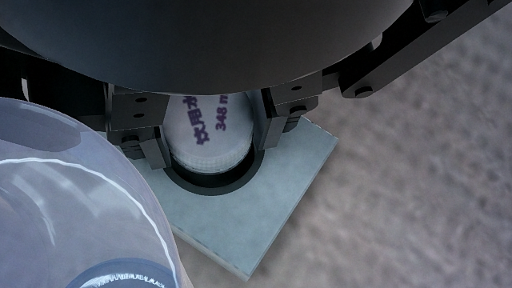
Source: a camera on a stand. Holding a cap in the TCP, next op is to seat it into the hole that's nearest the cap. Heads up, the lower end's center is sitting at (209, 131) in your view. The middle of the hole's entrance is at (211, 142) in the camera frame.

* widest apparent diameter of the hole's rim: 93 px
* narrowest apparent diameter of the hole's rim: 87 px
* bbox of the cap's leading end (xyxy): [164, 89, 253, 175]
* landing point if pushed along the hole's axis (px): (208, 135)
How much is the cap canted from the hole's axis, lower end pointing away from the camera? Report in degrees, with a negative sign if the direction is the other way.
5
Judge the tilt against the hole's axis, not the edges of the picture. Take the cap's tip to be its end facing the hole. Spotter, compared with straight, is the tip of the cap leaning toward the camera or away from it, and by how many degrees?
Away from the camera, 5°
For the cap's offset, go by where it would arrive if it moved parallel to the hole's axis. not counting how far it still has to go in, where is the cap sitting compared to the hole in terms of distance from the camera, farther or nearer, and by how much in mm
farther, 2.9 mm
